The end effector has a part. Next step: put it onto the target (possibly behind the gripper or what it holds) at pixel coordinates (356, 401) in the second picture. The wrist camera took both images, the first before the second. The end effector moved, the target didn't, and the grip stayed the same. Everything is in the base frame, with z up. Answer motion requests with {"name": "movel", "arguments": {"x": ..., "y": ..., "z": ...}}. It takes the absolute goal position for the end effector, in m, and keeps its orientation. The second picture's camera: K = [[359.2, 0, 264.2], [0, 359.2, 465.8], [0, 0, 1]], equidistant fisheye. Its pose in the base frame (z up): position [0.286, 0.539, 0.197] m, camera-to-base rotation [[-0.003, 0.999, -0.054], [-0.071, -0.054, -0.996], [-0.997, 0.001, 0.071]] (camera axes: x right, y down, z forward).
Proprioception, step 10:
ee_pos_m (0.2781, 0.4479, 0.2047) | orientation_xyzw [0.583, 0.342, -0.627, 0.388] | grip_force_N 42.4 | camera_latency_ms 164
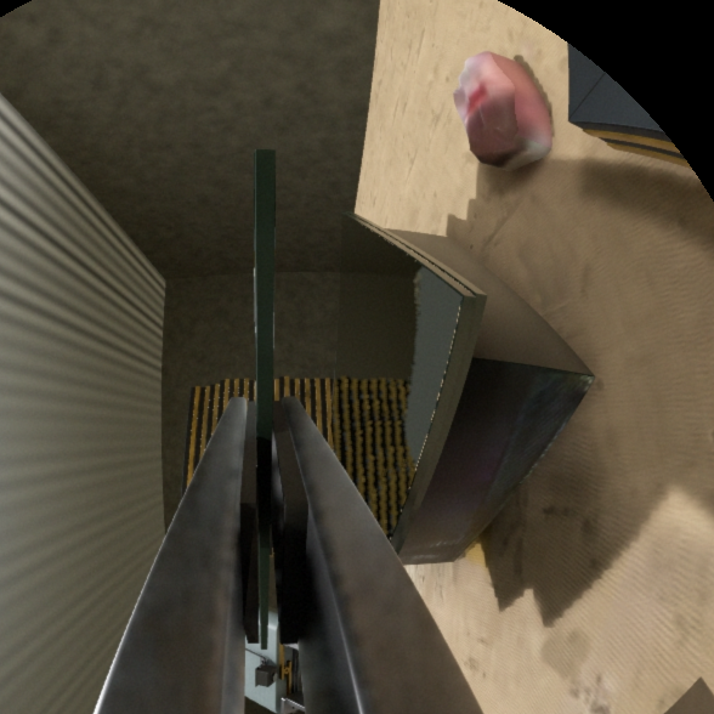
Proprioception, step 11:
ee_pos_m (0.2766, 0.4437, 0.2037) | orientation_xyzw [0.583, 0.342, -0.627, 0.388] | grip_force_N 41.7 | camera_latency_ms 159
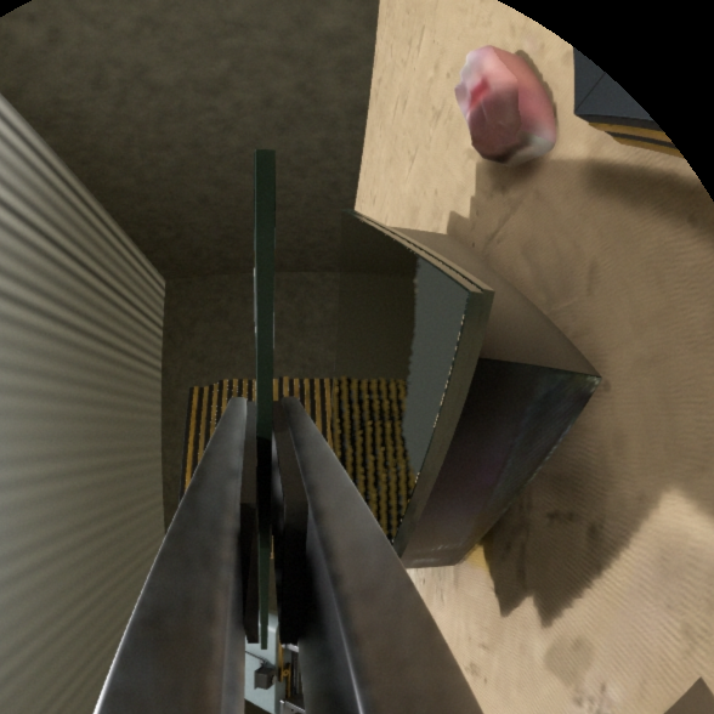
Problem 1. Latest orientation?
[0.583, 0.342, -0.627, 0.388]
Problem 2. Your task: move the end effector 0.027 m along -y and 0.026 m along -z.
{"name": "movel", "arguments": {"x": 0.2766, "y": 0.4167, "z": 0.1777}}
